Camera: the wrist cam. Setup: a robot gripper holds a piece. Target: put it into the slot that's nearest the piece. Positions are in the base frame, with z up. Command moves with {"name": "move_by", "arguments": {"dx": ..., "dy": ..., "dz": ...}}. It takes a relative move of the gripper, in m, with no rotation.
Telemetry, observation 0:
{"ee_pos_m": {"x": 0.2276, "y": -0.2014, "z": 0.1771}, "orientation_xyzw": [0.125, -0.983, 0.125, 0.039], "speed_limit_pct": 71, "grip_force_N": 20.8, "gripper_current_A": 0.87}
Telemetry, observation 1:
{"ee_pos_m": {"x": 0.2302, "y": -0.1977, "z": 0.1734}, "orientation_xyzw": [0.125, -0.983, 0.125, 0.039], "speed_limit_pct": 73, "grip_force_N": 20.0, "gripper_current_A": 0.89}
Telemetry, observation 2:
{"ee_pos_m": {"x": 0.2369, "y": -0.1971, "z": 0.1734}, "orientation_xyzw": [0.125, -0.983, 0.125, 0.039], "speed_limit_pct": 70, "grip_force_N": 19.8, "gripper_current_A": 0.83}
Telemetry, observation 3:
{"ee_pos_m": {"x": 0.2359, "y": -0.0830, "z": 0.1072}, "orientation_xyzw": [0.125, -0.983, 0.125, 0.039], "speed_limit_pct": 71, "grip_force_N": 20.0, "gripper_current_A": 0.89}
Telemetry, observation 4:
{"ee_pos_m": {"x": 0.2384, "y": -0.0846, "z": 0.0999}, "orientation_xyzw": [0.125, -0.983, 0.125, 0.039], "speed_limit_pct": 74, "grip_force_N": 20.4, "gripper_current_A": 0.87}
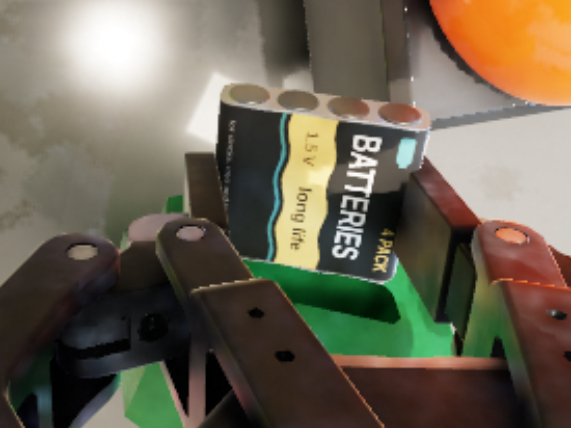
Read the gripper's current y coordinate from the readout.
-0.0846 m
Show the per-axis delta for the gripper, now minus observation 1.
{"x": 0.0082, "y": 0.1131, "z": -0.0735}
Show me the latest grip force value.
20.4 N
